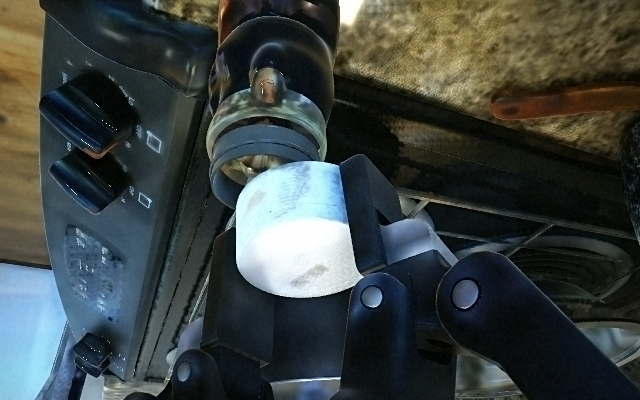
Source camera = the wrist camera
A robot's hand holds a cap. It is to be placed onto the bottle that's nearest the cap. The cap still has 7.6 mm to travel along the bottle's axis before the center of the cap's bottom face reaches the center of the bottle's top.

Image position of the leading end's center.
x=305, y=209
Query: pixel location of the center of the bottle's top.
x=264, y=188
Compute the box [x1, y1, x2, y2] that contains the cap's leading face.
[236, 160, 373, 249]
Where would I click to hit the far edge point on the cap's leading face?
x=302, y=249
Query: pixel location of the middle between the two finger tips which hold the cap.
x=302, y=209
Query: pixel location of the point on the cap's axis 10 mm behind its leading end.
x=307, y=236
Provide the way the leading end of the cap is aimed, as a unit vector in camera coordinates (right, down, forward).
[-0.08, -0.75, 0.66]
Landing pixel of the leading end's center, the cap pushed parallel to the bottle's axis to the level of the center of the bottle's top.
x=305, y=189
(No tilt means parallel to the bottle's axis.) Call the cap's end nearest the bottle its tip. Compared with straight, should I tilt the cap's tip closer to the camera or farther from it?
Closer to the camera.
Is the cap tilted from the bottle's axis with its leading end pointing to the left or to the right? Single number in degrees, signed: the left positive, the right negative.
3
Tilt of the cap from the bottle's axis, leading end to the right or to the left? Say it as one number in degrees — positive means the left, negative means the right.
3
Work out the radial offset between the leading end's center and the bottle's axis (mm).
12.5
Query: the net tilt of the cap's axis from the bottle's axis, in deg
8
